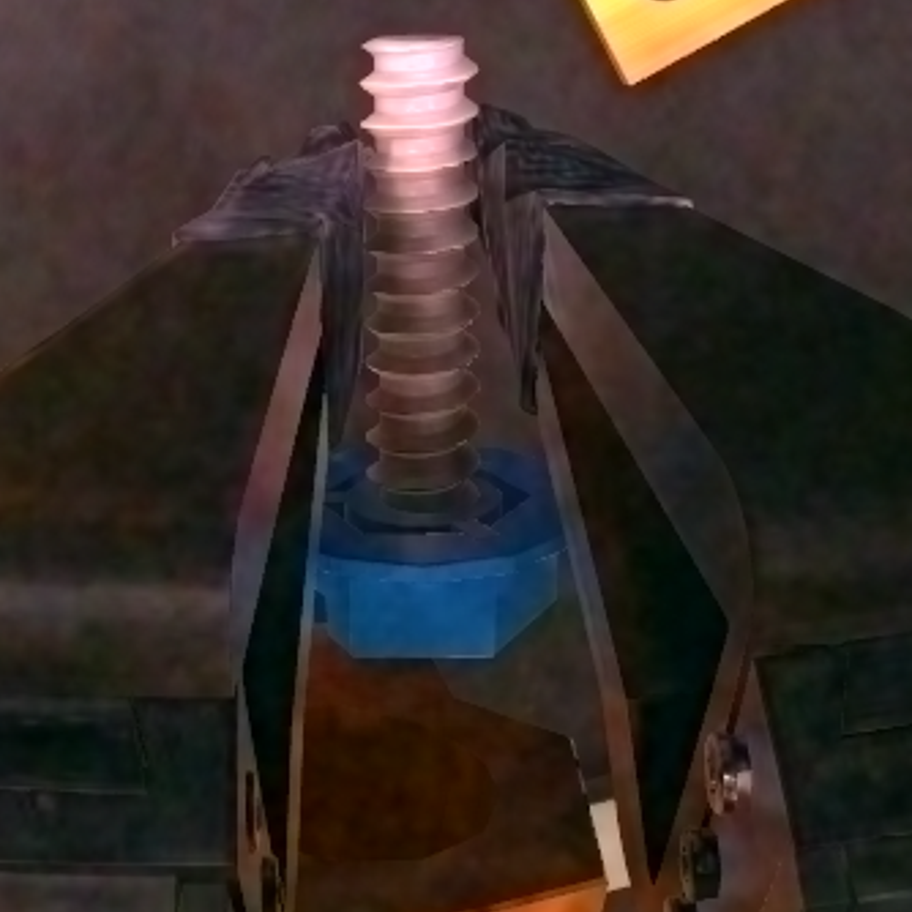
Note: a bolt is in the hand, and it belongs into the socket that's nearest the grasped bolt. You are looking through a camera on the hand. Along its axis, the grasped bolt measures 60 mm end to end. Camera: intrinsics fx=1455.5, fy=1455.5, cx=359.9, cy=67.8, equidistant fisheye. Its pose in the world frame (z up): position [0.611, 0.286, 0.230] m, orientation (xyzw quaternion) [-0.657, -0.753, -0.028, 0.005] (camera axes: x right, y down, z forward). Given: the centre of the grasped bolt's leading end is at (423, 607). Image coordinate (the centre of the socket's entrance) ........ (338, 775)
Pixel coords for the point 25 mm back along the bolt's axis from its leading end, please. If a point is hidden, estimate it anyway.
(422, 386)

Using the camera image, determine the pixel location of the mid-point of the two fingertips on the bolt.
(420, 148)

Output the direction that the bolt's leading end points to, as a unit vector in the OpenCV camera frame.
[0.02, 1.00, 0.09]

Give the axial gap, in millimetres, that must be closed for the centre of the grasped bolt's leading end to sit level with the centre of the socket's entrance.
21 mm

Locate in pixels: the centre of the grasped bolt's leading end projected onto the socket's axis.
(364, 606)

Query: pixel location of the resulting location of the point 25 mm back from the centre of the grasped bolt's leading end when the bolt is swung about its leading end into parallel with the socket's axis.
(459, 384)

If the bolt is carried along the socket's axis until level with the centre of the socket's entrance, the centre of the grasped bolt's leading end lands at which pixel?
(395, 776)

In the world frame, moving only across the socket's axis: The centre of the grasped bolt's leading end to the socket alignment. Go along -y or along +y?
-y

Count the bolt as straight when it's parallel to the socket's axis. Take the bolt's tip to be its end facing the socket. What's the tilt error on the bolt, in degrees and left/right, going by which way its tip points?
8.5° right

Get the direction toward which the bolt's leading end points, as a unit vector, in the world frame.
[0.99, 0.16, -0.05]

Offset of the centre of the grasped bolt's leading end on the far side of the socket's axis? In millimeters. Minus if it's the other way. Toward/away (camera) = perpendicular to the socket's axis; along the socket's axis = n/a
2

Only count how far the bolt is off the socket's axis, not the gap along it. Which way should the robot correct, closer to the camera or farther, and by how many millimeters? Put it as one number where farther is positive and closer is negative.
-2 mm

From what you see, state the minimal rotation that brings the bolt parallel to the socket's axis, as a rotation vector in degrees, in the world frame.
[0, -3, -9]

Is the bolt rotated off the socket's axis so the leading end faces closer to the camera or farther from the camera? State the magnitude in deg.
4.1 degrees farther

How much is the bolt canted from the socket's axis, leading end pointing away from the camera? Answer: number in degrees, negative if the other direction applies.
4.1

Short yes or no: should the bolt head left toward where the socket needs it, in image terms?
Yes

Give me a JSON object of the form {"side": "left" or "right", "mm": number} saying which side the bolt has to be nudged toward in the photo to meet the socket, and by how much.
{"side": "left", "mm": 6}

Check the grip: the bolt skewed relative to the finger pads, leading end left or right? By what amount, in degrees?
1.2 degrees left
